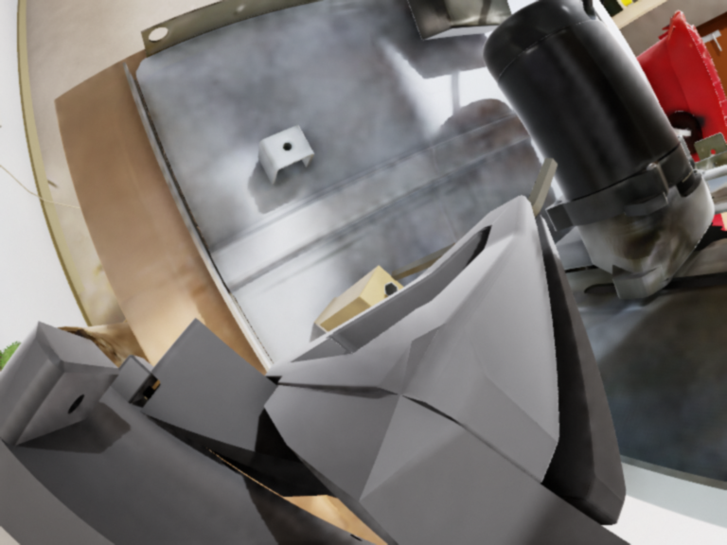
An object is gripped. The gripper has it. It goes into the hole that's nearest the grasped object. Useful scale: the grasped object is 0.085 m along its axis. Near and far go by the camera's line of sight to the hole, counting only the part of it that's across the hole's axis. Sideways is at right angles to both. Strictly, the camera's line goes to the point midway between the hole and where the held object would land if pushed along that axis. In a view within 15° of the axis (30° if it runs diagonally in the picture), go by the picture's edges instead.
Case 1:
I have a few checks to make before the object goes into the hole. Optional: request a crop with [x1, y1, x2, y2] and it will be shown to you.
[350, 210, 450, 310]
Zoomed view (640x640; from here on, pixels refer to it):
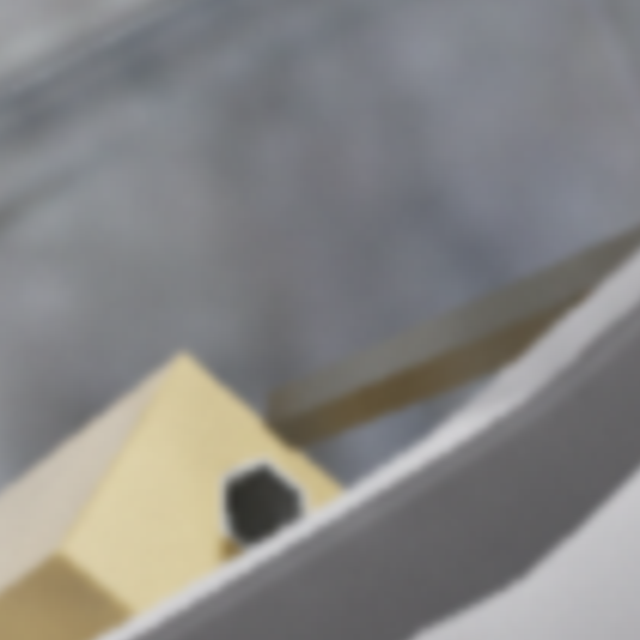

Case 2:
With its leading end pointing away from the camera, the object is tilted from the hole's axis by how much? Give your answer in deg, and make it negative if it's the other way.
+14.0

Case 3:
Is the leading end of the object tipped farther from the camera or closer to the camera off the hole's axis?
farther

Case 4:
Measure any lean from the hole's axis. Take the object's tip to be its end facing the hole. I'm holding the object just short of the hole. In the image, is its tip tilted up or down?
Up

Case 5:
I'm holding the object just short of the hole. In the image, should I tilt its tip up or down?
Down

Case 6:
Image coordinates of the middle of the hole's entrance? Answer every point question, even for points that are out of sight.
(264, 511)

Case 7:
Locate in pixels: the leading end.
(294, 416)

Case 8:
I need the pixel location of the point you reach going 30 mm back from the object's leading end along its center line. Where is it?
(518, 319)

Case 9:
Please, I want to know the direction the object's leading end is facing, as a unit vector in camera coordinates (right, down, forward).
[-0.38, 0.21, 0.90]

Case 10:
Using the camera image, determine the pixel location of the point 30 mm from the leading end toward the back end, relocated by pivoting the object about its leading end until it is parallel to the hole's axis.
(561, 231)

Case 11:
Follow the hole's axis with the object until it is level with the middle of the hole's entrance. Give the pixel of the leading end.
(236, 456)

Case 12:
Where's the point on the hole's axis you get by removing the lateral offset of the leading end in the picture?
(323, 473)
